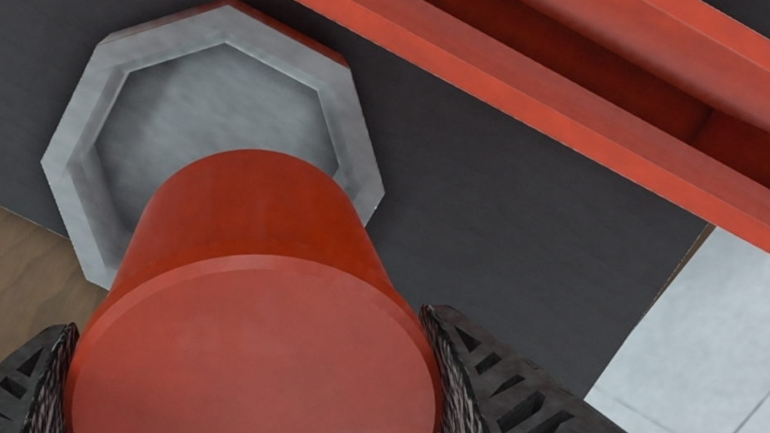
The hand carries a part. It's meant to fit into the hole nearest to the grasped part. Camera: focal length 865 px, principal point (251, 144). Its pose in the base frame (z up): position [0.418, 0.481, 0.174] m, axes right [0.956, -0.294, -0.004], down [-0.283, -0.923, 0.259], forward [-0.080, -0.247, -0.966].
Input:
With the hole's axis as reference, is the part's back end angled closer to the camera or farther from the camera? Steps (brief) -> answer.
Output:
If it were straight, the part would be seen about 22° from end-on
It's seen about 32° from end-on
Its back end leans 32 - 22 = 10° farther from the camera, so its leading end points closer to the camera
=> farther

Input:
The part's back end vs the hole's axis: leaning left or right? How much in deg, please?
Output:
2 degrees right

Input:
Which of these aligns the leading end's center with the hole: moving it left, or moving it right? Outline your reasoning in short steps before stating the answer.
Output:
Leading end at (249, 251), hole at (212, 177)
Gap along the axis ≈ 26.0 mm
Pushed straight in, it lands at (250, 193)
Its miss has a component of 39.3 px right
Scale that way ≈ 5.91 px/mm
Offset = 39.3 / 5.91 = 6.6 mm
=> left

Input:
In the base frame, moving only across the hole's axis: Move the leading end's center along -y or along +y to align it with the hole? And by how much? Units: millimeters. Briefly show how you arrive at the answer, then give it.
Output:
Move right ≈ -6.6 mm, along [0.93, -0.38, 0.00]
Move farther from the camera ≈ -2.2 mm, along [-0.38, -0.93, 0.00]
y: -6.6 × -0.38 + -2.2 × -0.93 = 4.6 mm
=> 4.6 mm +y

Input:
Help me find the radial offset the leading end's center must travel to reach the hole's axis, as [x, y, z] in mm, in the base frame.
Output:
[-5.3, 4.6, 0.0]

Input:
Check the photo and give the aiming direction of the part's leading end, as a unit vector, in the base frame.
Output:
[0.03, 0.16, -0.99]

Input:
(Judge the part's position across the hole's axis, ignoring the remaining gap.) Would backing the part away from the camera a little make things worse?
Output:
Yes

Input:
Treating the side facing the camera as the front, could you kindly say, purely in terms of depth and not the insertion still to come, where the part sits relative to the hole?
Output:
Behind it
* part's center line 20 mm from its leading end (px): (251, 339)
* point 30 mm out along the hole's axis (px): (202, 243)
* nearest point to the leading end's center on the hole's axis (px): (203, 232)
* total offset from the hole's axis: 7.0 mm
